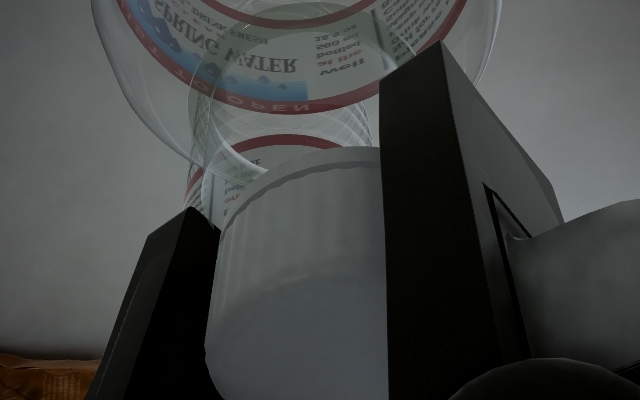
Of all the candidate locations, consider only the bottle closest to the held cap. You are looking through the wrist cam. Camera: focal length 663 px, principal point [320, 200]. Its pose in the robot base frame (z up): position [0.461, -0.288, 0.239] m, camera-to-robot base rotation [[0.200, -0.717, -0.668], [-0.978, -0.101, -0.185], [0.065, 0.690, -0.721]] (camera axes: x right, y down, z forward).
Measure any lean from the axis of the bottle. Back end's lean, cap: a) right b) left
b
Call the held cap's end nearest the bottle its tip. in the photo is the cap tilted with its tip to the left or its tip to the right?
right
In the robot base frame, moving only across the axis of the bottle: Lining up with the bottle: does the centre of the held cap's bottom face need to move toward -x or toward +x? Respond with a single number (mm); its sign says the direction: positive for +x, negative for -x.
2.8
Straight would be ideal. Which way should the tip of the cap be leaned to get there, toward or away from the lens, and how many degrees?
Toward the lens, 3°
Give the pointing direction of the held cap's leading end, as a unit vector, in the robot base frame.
[-0.04, -0.08, -1.00]
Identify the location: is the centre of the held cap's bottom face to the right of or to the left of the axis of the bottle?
Right
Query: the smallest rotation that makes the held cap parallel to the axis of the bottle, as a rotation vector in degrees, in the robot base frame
[4, -2, 0]
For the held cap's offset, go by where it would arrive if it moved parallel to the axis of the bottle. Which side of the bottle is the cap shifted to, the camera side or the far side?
The far side, 4.0 mm.
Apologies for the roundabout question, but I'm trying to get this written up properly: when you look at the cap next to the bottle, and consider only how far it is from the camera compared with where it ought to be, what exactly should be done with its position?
Move it closer to the camera
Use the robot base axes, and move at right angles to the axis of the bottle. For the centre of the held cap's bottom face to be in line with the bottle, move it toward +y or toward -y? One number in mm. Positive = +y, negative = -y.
4.3
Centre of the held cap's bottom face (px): [353, 253]
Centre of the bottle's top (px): [309, 119]
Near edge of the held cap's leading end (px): [344, 146]
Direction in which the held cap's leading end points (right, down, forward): [0.00, -0.65, 0.76]
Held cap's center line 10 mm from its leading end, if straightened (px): [364, 332]
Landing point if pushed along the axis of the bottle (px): [338, 141]
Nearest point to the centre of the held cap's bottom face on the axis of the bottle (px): [319, 231]
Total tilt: 5°
